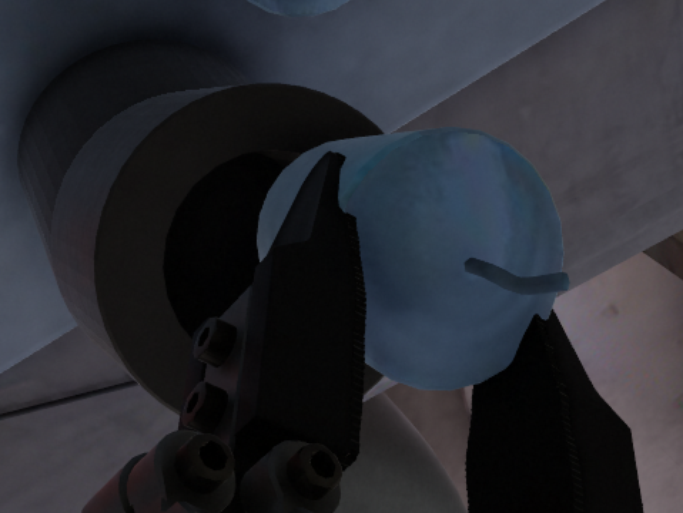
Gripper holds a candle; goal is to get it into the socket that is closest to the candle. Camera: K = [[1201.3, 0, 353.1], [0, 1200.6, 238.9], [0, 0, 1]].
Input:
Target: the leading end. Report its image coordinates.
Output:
(345, 235)
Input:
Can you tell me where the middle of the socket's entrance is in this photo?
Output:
(272, 261)
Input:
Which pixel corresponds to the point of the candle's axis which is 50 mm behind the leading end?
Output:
(485, 268)
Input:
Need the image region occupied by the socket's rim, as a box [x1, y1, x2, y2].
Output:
[162, 149, 375, 371]
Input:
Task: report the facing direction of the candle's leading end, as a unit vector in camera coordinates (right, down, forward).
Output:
[-0.39, -0.09, 0.92]
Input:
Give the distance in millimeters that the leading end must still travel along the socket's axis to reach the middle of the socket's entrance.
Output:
3.7 mm
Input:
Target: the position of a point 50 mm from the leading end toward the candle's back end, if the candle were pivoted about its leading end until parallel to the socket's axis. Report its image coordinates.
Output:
(484, 267)
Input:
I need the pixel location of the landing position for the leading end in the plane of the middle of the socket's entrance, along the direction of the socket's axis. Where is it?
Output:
(337, 233)
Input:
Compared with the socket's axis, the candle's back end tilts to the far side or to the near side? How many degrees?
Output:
0 deg
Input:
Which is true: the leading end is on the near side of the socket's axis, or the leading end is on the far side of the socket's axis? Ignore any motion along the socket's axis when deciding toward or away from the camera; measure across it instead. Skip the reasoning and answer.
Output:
Far side
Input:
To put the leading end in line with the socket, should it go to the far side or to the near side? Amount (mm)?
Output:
Near side, 10.2 mm
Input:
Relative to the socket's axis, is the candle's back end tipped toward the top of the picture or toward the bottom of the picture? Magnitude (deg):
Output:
0 deg
